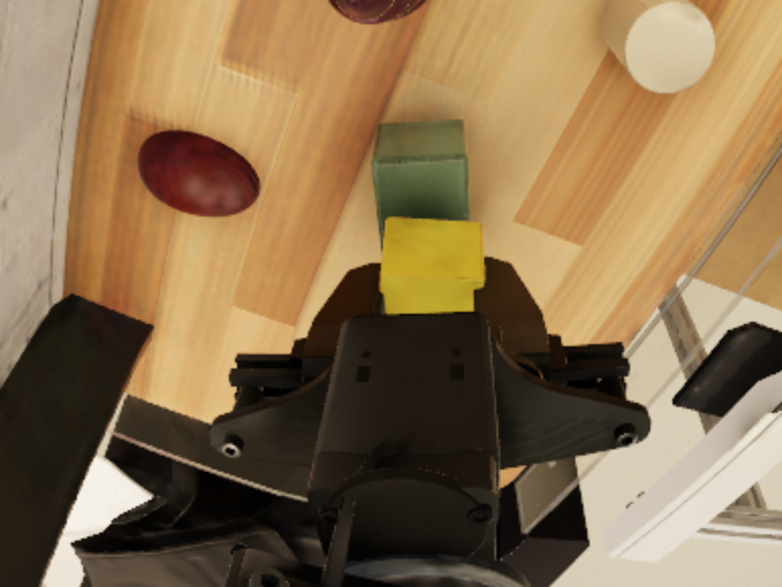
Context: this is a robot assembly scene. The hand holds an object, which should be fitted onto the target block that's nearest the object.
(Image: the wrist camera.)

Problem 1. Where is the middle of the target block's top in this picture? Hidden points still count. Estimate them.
(425, 241)
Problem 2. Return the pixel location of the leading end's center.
(431, 256)
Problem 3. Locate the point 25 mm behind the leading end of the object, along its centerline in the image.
(430, 308)
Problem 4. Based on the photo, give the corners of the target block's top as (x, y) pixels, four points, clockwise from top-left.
(370, 161), (468, 156), (472, 310), (388, 313)
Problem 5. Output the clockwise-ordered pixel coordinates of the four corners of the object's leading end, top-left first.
(386, 215), (482, 220), (473, 293), (384, 288)
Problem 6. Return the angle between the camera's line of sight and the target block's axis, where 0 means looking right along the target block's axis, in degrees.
35°
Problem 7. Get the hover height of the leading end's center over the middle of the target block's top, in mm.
8.3 mm
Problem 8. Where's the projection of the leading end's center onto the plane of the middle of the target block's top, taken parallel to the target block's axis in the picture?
(431, 241)
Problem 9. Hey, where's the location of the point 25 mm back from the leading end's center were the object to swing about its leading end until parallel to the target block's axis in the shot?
(431, 308)
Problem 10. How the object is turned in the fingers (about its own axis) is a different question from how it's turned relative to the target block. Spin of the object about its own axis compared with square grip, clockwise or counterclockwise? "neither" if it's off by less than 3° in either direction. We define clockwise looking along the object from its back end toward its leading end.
Clockwise
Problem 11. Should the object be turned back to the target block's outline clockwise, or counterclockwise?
counterclockwise
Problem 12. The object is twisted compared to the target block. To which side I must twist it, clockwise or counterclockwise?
Counterclockwise
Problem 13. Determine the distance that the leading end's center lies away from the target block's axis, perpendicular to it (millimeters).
2.2 mm
